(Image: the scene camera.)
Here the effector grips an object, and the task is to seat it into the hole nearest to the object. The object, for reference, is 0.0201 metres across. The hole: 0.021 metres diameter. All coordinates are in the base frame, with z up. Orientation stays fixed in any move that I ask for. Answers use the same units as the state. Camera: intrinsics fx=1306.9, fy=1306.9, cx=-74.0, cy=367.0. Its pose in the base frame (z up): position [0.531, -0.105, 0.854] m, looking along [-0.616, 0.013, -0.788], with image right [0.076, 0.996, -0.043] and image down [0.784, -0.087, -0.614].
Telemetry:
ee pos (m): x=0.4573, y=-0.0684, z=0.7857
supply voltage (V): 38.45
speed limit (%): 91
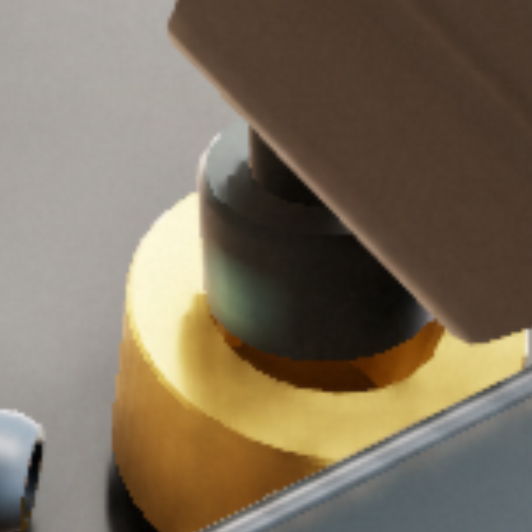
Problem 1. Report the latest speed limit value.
91%
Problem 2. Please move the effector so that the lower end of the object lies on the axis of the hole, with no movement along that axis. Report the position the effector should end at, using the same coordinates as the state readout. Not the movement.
x=0.4558, y=-0.0671, z=0.7857
